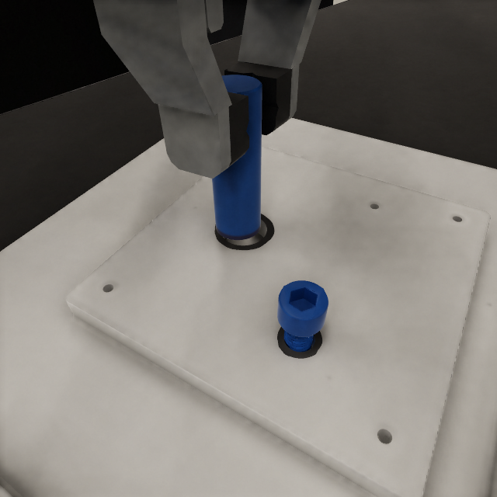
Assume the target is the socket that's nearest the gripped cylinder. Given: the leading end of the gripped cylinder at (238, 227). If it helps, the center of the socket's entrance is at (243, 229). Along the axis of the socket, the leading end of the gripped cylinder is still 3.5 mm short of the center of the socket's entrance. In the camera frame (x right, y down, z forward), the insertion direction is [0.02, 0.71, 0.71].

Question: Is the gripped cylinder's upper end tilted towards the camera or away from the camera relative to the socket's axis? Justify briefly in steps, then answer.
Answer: If it were straight, the gripped cylinder would be seen about 48° from end-on
It's seen about 52° from end-on
Its upper end leans 52 - 48 = 4° away from the camera, so its bottom points towards the camera
So: away
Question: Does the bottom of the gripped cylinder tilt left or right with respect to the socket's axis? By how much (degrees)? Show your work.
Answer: Bottom at (238, 227)
30 mm back along its center line: (236, 150)
If it were straight, that would be at (234, 153)
The difference has a component of 1.7 px right
At about 3.26 px/mm, that's 1.7 / 3.26 = 0.5 mm
Its upper end leans asin(0.5 / 30) = 1° that way, so its bottom points left
So: left, 1 deg
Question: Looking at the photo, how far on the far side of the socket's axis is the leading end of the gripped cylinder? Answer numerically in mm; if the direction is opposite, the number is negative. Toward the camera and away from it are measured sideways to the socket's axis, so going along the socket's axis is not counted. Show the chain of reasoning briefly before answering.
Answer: Bottom at (238, 227), socket at (243, 229)
Gap along the axis ≈ 3.5 mm
Pushed straight in, it lands at (238, 234)
Its miss has a component of 4.5 px towards the camera
Scale that way ≈ 1.84 px/mm
Offset = 4.5 / 1.84 = 2.4 mm
So: -2.4
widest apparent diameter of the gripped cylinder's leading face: 45 px
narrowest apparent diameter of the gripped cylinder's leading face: 27 px
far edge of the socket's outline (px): (243, 214)
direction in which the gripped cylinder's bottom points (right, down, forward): [0.00, 0.76, 0.65]
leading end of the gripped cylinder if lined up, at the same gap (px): (243, 222)
